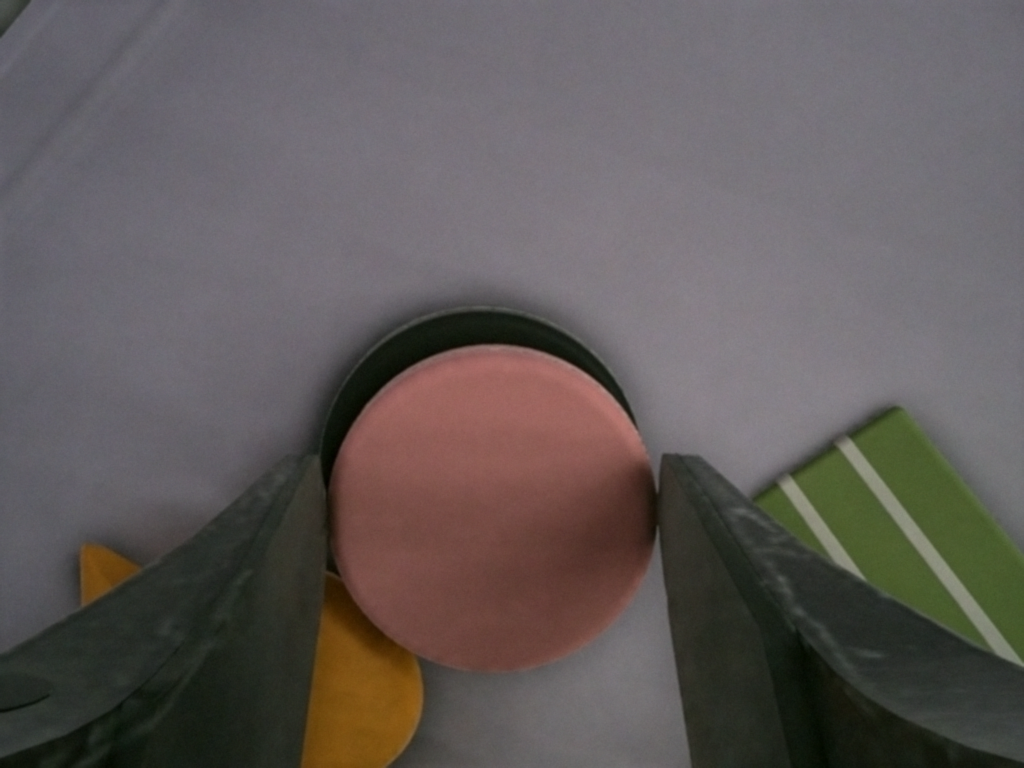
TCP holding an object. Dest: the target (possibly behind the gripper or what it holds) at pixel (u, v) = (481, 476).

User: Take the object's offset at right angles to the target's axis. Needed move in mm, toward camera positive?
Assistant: 2.6 mm

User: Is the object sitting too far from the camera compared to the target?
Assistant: Yes

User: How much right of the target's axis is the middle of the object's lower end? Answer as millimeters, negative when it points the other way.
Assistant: +1.8

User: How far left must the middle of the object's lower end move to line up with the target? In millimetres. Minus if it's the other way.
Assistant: +1.8

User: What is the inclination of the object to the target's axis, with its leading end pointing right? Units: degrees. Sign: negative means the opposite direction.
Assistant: +1

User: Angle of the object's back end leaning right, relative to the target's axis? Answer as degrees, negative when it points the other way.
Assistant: -1

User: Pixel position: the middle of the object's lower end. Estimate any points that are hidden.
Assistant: (493, 497)

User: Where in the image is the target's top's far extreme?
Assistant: (480, 630)

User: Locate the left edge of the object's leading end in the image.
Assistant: (338, 495)

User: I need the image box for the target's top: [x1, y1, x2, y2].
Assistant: [319, 314, 642, 628]

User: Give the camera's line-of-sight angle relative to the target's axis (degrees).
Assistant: 15

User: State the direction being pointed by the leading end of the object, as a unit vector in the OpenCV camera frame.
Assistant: [0.00, -0.19, 0.98]

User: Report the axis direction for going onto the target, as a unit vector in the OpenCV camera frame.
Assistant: [-0.02, -0.18, 0.98]

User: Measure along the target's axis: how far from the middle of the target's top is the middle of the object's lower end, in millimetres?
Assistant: Hard to tell from nearly end-on: about 0 to 12 mm. A look from the side would settle it.

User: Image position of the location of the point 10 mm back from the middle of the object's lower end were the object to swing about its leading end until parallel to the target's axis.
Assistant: (494, 517)

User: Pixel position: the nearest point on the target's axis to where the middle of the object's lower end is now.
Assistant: (481, 479)

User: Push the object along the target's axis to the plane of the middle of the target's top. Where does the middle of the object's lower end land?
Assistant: (493, 493)
